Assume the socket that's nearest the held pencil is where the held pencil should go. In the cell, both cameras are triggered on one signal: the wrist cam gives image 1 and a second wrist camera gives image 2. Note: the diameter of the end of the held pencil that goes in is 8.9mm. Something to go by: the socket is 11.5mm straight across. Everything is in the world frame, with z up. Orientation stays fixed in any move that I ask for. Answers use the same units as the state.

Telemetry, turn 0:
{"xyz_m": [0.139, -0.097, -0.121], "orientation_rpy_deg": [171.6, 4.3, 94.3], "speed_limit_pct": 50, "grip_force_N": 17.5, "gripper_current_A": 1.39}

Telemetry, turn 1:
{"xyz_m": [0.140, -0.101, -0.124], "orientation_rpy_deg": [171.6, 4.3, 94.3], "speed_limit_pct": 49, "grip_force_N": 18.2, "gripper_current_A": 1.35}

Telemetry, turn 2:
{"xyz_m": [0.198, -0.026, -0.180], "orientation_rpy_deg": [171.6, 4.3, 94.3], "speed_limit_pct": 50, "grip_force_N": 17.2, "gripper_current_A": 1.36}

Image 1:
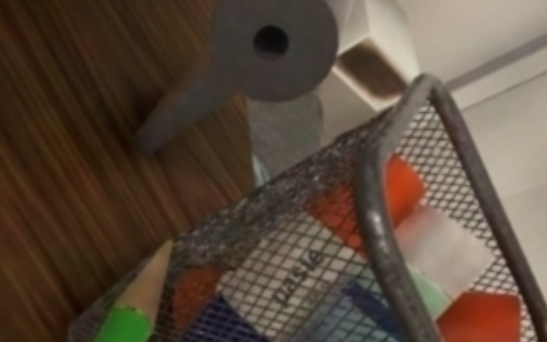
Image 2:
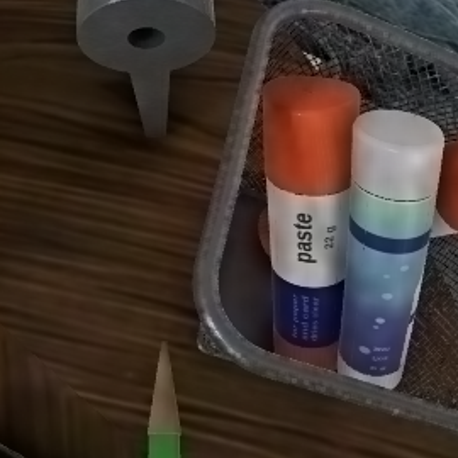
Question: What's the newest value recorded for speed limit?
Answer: 50%

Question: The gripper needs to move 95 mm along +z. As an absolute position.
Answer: [0.198, -0.026, -0.085]
